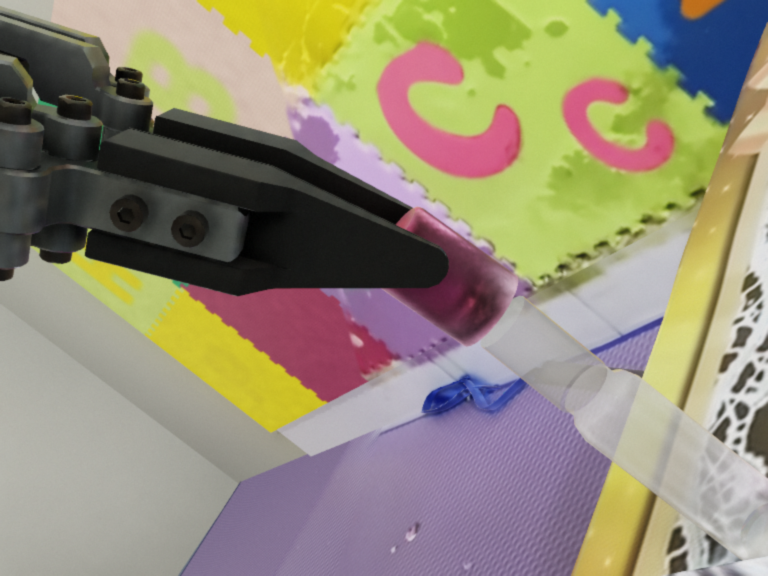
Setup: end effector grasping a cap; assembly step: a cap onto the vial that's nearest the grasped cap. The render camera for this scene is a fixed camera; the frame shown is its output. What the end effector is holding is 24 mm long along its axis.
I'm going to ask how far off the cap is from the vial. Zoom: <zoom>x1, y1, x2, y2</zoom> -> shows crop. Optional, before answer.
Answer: <zoom>450, 240, 580, 370</zoom>
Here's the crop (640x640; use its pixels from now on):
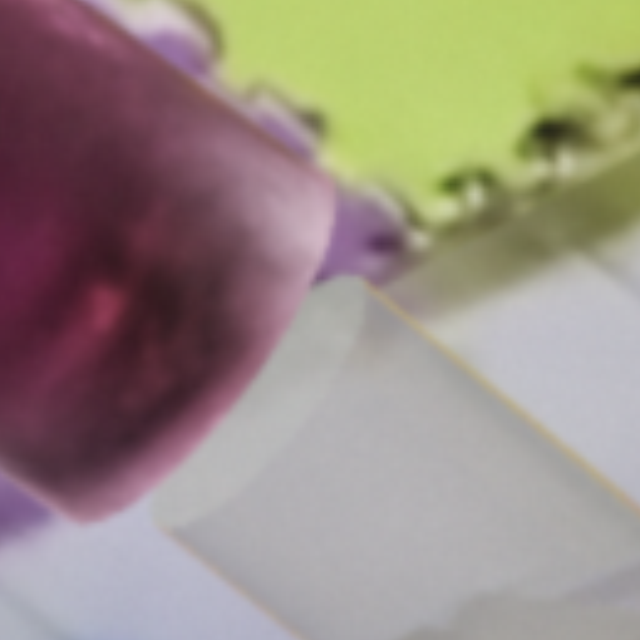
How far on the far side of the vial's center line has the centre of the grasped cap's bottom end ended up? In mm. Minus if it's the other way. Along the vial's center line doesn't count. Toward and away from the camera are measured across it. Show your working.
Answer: Leading end at (196, 346), vial at (256, 401)
Gap along the axis ≈ 3.2 mm
Pushed straight on, it lands at (257, 396)
Its miss has a component of 2.2 px to the far side
Scale that way ≈ 7.64 px/mm
Offset = 2.2 / 7.64 = 0.3 mm
Final answer: 0.3
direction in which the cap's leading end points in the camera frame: [0.81, 0.56, 0.18]
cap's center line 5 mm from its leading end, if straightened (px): (99, 268)
